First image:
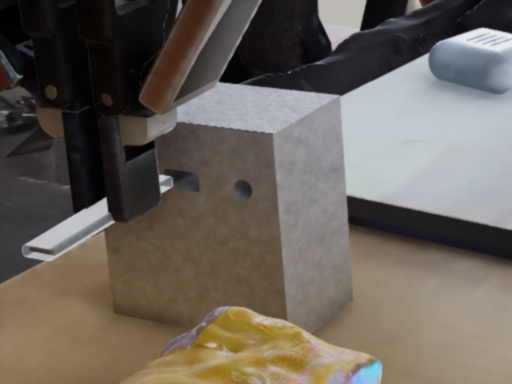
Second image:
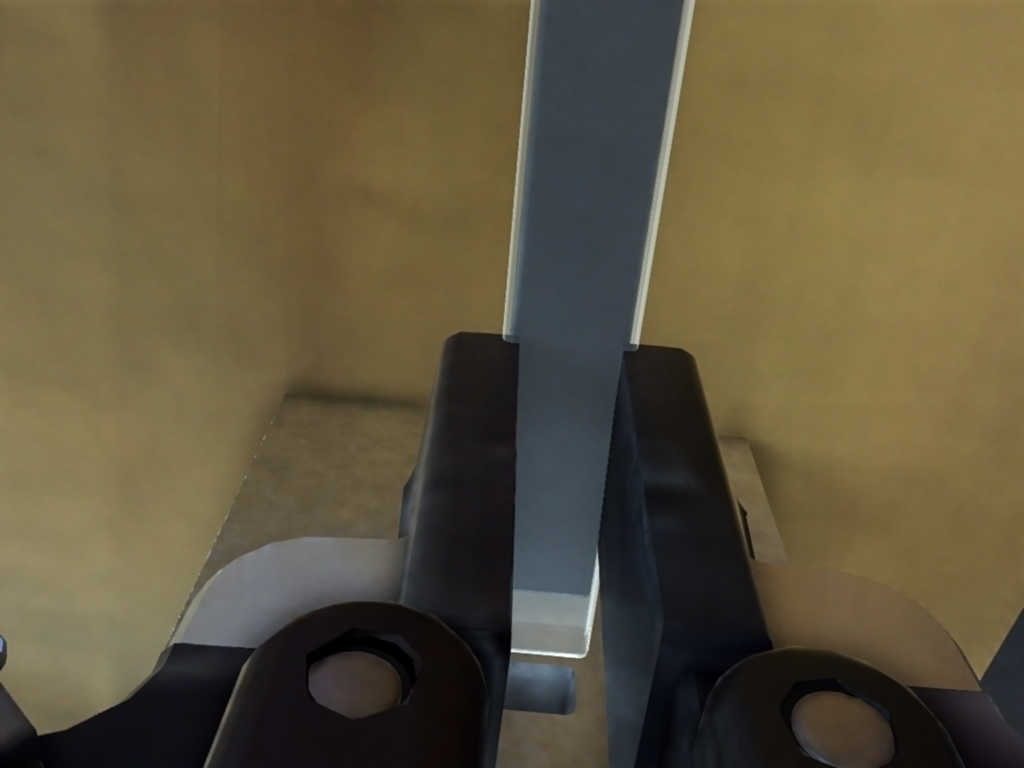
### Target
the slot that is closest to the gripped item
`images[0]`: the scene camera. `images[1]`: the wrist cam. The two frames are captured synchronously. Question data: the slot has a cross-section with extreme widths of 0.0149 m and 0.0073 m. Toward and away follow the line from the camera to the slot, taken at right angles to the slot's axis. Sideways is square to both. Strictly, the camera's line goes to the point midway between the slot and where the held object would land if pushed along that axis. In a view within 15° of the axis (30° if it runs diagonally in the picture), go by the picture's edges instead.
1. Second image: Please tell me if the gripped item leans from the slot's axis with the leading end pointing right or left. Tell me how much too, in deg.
right, 1°
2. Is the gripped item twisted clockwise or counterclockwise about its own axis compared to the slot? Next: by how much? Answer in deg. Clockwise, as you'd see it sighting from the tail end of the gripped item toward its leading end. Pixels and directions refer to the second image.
clockwise, 1°
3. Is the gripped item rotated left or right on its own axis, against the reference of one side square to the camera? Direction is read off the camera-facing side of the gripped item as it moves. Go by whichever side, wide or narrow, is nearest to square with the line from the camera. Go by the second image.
right
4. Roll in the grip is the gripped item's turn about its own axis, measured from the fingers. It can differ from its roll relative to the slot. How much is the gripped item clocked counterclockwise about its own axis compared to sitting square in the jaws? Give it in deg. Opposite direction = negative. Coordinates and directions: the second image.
-1
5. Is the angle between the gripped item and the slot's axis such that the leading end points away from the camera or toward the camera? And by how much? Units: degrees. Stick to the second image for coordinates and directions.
toward, 1°
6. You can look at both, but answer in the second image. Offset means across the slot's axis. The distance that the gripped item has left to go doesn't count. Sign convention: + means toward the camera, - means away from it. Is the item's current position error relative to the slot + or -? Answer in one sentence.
The error is +.
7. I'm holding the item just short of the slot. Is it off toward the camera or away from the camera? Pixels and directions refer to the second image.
It's off toward the camera.
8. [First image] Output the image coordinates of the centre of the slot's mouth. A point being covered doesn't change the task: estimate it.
[181, 180]
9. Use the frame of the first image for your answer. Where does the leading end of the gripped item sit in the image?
[159, 179]
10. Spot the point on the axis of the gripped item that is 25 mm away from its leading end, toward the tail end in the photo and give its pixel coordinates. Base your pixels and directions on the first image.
[117, 204]
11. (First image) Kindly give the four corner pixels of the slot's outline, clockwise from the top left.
[163, 168], [198, 173], [200, 192], [165, 187]
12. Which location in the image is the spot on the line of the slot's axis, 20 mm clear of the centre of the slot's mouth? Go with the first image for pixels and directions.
[148, 199]
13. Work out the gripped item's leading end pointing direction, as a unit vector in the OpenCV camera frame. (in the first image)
[0.52, -0.35, 0.78]
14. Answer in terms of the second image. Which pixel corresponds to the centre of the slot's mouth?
[511, 684]
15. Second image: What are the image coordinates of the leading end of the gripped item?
[532, 642]
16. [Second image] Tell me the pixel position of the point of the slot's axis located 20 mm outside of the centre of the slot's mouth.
[529, 549]
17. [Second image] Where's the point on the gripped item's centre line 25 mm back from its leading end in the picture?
[556, 442]
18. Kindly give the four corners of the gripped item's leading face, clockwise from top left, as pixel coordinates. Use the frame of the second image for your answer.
[478, 624], [586, 634], [587, 661], [475, 651]
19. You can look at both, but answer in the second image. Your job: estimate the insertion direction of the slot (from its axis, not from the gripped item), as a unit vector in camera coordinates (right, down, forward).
[-0.09, 0.86, 0.50]
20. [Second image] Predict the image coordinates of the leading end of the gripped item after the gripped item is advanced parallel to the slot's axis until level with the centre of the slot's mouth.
[521, 714]
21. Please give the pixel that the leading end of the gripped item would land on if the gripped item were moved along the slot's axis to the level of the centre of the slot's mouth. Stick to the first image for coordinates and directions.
[177, 169]
